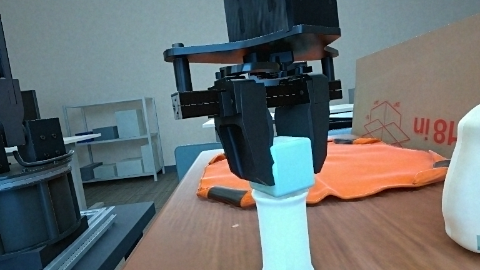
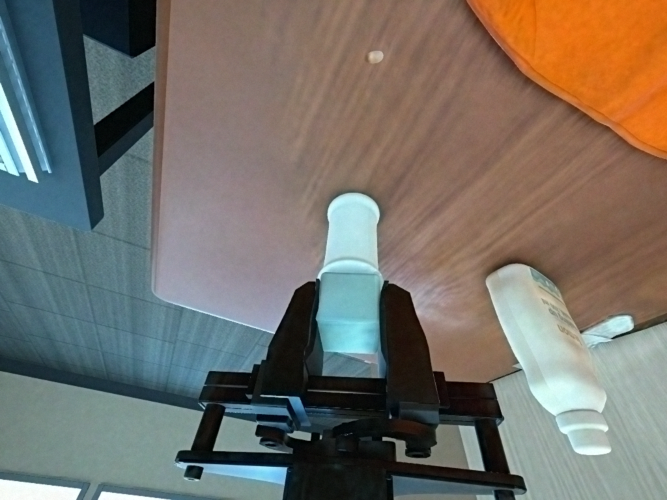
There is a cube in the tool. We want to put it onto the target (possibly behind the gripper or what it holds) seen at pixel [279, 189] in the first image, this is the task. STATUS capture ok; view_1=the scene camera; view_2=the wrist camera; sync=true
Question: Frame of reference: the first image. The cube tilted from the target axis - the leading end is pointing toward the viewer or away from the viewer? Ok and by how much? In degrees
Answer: toward, 1°
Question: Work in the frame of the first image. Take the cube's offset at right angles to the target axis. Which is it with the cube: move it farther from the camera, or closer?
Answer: Move it farther from the camera, 1.5 mm.
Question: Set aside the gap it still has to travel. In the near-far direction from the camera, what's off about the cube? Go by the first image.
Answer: It's too near the camera.
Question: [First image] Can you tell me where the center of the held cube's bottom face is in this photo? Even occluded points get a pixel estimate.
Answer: (281, 187)
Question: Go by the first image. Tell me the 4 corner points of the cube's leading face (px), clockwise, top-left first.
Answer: (248, 188), (285, 178), (316, 186), (276, 199)
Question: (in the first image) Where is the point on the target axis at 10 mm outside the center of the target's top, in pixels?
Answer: (277, 170)
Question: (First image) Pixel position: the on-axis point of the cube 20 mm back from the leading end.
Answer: (277, 149)
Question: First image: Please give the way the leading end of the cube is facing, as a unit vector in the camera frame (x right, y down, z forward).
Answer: [0.12, 0.99, 0.10]
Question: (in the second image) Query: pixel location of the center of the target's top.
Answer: (349, 284)
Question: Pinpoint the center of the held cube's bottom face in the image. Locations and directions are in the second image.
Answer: (350, 288)
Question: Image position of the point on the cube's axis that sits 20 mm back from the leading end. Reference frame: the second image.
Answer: (348, 328)
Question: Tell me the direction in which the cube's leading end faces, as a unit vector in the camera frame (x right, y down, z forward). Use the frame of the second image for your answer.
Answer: [0.07, -0.72, 0.69]
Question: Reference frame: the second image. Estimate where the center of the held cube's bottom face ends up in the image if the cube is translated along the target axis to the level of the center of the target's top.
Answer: (350, 286)
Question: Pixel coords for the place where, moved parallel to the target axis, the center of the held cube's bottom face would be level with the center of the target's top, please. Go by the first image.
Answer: (281, 190)
